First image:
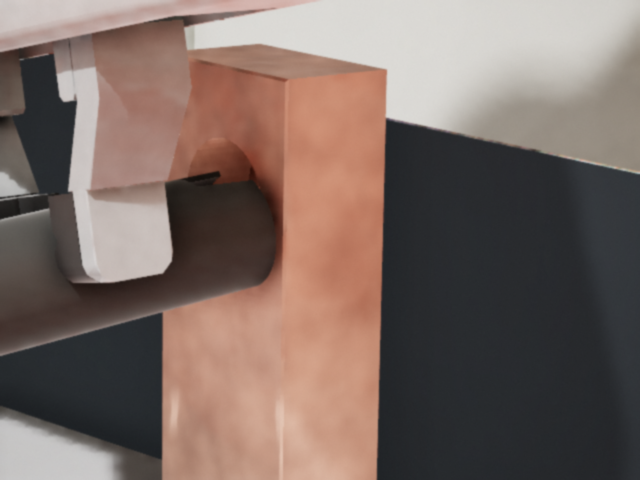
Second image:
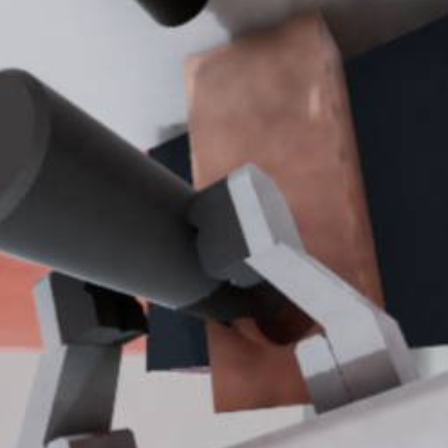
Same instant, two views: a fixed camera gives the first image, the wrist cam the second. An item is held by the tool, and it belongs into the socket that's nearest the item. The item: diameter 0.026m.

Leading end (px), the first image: (238, 228)
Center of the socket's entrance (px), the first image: (223, 202)
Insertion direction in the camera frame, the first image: [0.79, -0.12, 0.60]
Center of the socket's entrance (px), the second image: (274, 293)
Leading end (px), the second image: (246, 282)
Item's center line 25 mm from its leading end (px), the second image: (201, 260)
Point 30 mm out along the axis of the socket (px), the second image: (226, 276)
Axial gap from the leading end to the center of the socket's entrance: 1 mm
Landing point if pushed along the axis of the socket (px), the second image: (248, 283)
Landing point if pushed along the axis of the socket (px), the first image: (243, 227)
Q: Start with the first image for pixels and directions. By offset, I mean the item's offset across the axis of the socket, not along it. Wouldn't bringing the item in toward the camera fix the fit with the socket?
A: No
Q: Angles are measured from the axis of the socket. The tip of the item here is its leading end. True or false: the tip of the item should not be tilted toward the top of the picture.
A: True
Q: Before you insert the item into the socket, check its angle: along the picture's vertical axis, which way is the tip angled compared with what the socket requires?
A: Up
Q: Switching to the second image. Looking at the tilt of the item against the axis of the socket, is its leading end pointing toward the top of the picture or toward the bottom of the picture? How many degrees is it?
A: 3° down
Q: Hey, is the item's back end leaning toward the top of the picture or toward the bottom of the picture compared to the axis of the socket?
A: Up
